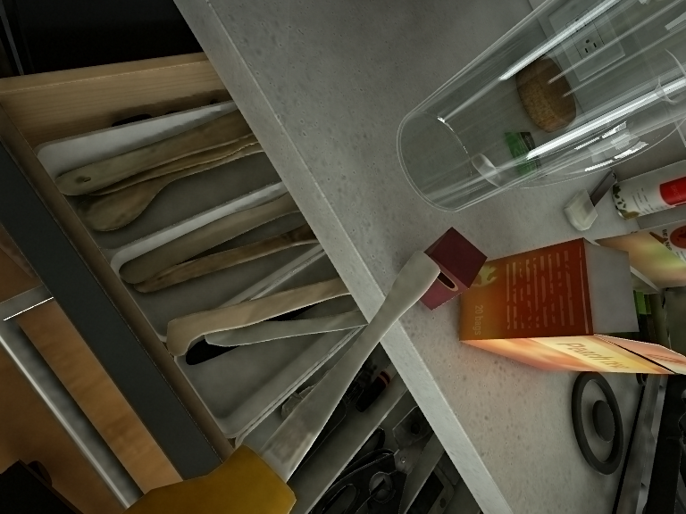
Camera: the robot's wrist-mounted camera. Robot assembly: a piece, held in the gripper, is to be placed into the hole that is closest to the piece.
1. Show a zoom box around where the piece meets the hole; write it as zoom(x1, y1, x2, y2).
zoom(340, 180, 490, 330)
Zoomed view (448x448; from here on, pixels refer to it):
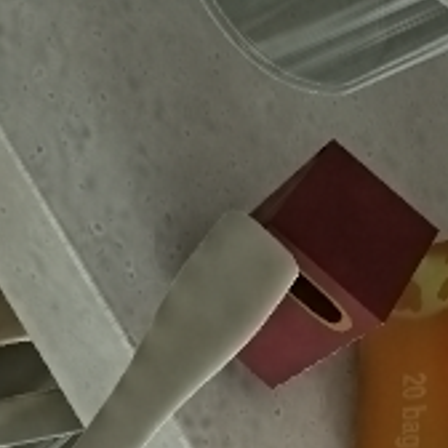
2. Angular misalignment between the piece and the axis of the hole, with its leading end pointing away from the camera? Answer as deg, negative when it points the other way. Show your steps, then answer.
If it were straight, the piece would be seen about 47° from end-on
It's seen about 41° from end-on
Its tail end leans 47 - 41 = 6° towards the camera, so its leading end points away from the camera
Answer: +6
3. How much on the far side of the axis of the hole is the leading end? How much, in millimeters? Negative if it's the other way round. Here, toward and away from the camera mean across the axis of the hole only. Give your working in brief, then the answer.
Leading end at [265, 238], hole at [302, 289]
Gap along the axis ≈ 5.8 mm
Pushed straight in, it lands at [276, 223]
Its miss has a component of 39.4 px towards the camera
Scale that way ≈ 2.84 px/mm
Offset = 39.4 / 2.84 = 13.9 mm
Answer: -13.9
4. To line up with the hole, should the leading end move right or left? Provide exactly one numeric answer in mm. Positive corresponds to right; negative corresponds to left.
+14.0
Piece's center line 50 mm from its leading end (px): [168, 368]
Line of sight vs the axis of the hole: 48°
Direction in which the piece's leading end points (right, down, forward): [0.56, -0.53, 0.64]
